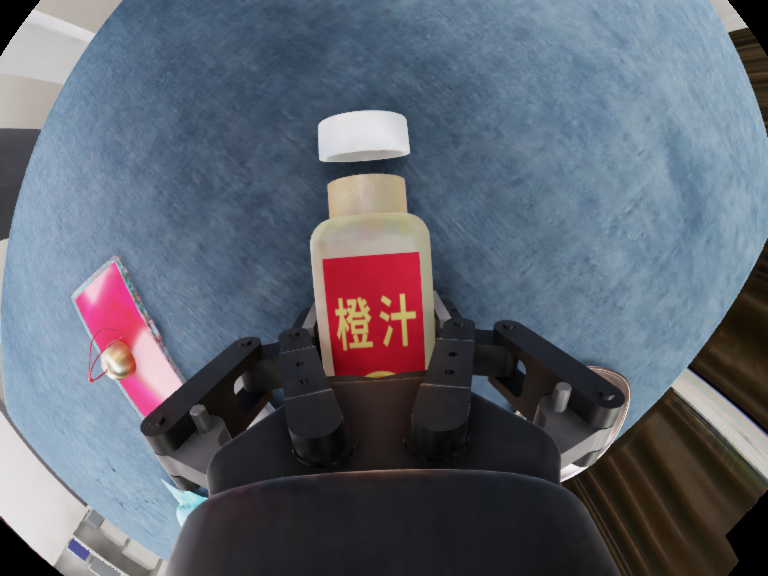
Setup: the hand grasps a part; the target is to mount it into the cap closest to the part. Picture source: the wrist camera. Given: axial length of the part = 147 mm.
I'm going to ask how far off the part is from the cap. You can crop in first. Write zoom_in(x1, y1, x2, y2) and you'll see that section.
zoom_in(170, 90, 490, 410)
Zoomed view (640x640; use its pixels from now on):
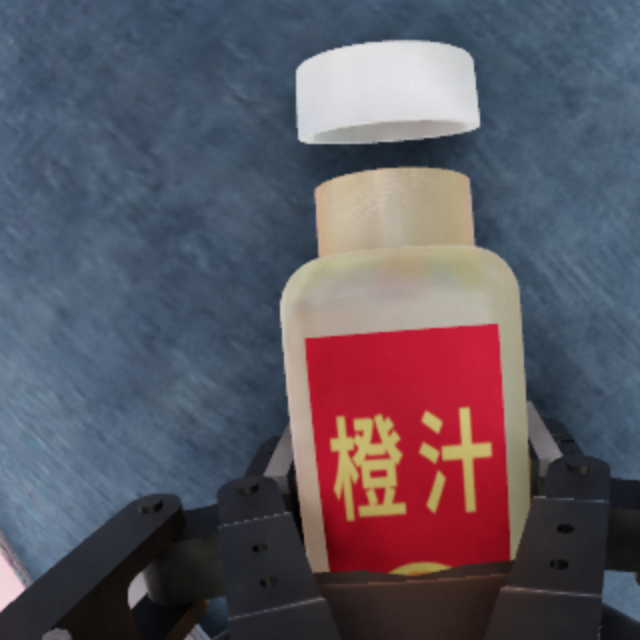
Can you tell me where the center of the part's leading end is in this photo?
[392, 187]
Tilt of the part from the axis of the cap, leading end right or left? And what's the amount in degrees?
0°
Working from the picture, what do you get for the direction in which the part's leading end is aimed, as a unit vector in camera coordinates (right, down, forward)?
[-0.07, -0.99, -0.12]
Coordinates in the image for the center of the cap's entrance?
[389, 132]
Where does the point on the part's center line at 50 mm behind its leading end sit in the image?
[408, 405]
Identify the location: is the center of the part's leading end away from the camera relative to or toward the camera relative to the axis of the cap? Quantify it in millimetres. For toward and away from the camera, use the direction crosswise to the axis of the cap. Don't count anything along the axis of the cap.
Can't tell exactly from this view: probably between 3 mm away and 19 mm away. I'd look again from closer, or from another side.
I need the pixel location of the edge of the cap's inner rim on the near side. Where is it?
[388, 121]
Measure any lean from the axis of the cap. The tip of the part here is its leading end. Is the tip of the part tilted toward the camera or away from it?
away
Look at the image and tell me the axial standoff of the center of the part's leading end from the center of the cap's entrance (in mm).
12 mm
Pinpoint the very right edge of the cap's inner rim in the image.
[470, 127]
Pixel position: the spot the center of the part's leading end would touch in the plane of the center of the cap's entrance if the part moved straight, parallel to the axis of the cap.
[388, 134]
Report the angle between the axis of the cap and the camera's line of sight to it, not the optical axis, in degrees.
83°
